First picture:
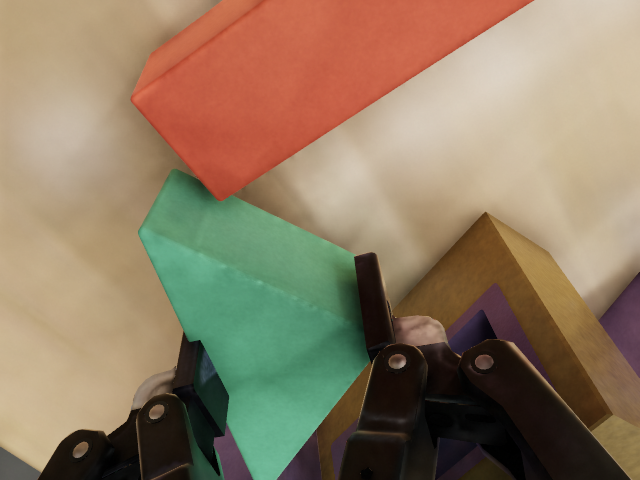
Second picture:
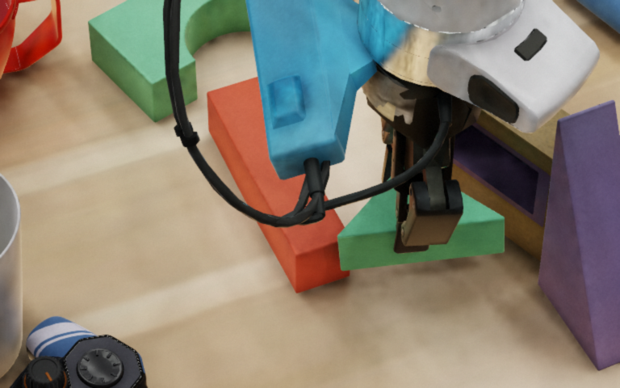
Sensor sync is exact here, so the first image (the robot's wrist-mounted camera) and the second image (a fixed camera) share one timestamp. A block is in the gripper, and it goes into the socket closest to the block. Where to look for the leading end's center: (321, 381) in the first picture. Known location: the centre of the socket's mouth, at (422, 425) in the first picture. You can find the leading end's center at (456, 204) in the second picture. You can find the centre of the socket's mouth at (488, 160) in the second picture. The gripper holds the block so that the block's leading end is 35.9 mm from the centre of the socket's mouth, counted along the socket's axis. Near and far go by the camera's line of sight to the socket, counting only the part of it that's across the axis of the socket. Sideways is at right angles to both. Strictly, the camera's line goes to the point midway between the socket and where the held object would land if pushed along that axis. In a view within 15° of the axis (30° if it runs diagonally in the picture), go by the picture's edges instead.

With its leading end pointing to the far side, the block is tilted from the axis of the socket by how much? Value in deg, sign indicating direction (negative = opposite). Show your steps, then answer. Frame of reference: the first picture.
If it were straight, the block would be seen about 61° from end-on
It's seen about 71° from end-on
Its rear end leans 71 - 61 = 10° to the far side, so its leading end points to the near side
Answer: -10

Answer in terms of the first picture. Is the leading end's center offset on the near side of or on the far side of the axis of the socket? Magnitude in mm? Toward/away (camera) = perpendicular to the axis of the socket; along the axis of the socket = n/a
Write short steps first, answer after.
The first picture: leading end at (321, 381), socket at (422, 425)
The second picture: leading end at (456, 204), socket at (488, 160)
Let g be the gap along the axis, d the offset away from the first picture's camera, and s the offset downward in the first picture
s ≈ -0.3 mm
In the first picture it looks 34.0 mm out along the axis: 0.79 g + 0.62 d = 34.0
In the second picture it looks 8.5 mm across the axis (down is positive): 0.92 d + 0.39 s = 8.5
Solving: g = 35.7 mm, d = 9.4 mm
Answer: 9.4 mm to the far side

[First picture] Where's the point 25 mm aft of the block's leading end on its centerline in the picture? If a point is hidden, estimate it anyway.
(251, 351)

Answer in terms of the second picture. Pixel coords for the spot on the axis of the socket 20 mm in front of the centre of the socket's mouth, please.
(467, 177)

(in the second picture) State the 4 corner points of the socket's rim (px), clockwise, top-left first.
(445, 105), (538, 171), (532, 215), (441, 149)

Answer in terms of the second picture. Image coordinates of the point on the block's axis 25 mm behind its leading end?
(431, 232)

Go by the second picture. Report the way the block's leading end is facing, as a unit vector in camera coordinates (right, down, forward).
[0.62, -0.67, 0.41]

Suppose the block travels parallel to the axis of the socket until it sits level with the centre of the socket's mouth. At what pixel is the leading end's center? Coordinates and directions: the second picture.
(494, 173)

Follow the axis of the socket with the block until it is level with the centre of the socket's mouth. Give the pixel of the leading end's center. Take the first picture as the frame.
(406, 417)

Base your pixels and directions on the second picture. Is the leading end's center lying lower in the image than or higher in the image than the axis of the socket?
Lower

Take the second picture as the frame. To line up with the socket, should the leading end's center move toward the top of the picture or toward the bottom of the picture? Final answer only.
Up
